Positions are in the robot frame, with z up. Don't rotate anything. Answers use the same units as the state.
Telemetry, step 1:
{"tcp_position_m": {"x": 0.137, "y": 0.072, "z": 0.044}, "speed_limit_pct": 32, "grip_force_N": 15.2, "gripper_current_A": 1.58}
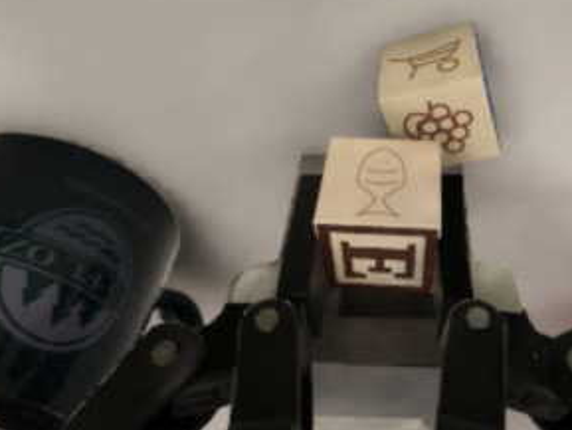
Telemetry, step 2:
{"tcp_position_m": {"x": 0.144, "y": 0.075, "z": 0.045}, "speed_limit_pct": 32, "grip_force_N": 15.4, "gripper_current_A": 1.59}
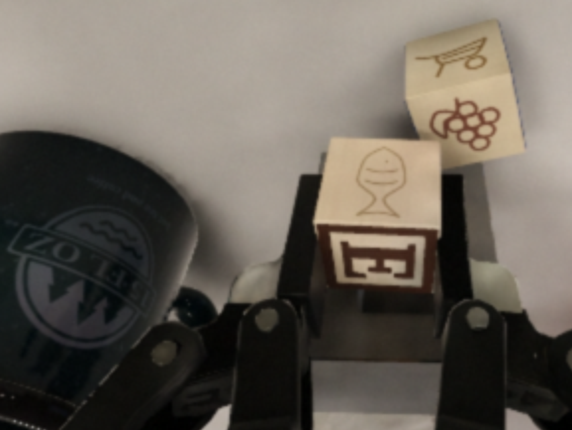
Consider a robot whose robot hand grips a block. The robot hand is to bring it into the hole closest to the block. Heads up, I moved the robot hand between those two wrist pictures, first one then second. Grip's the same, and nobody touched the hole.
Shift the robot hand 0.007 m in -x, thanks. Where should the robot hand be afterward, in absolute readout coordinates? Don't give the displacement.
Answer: {"x": 0.137, "y": 0.075, "z": 0.045}
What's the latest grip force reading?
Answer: 15.4 N
